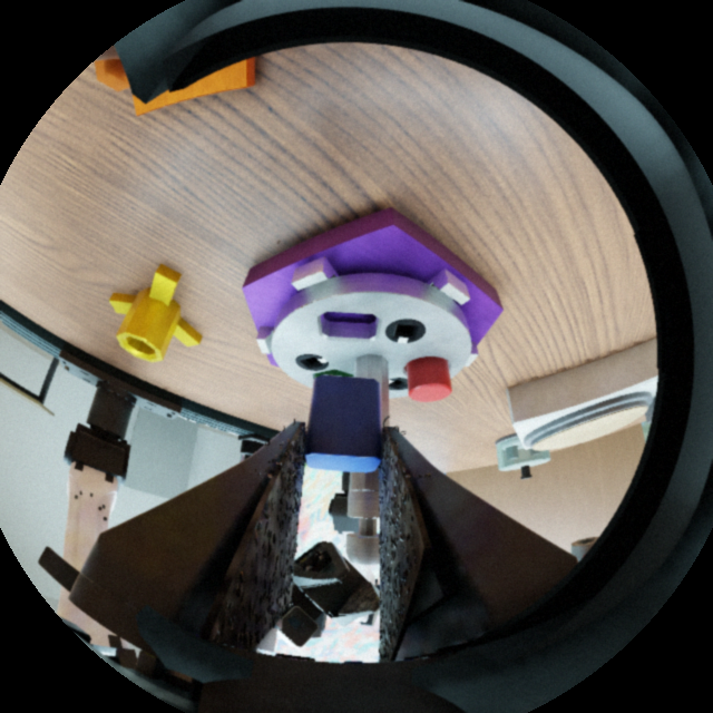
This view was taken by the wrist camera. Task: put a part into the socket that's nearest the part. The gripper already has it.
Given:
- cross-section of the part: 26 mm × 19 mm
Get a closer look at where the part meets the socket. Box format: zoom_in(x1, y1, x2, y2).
zoom_in(220, 240, 510, 530)
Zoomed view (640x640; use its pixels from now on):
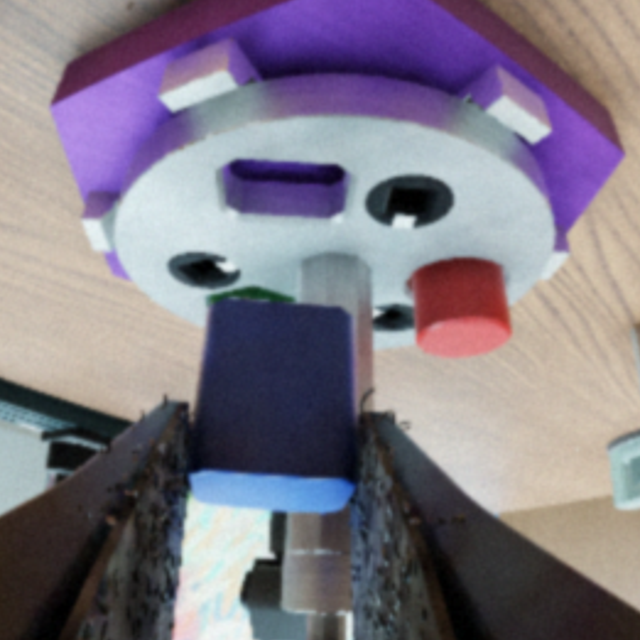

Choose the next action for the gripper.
Tilt the part's back end 9 deg to the far side, pivoting on its leading end. Turn it 2 deg counterclockwise, as seen from its back end. Move the part 4 mm to the far side. Then slide it straight in.

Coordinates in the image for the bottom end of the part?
(279, 328)

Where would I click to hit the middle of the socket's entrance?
(285, 194)

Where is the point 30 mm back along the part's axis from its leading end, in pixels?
(271, 484)

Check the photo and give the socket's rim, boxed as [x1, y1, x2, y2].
[218, 160, 354, 224]

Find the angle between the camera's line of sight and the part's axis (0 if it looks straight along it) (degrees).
57 deg

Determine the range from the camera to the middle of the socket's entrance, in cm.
13.0 cm

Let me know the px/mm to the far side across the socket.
2.7

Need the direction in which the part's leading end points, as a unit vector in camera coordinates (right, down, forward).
[0.02, -0.77, 0.64]

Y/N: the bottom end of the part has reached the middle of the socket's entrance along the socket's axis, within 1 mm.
No

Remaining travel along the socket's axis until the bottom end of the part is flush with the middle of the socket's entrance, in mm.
33 mm

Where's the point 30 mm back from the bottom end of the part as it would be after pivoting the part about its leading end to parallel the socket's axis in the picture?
(271, 491)

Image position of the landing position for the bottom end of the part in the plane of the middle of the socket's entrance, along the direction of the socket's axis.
(287, 184)
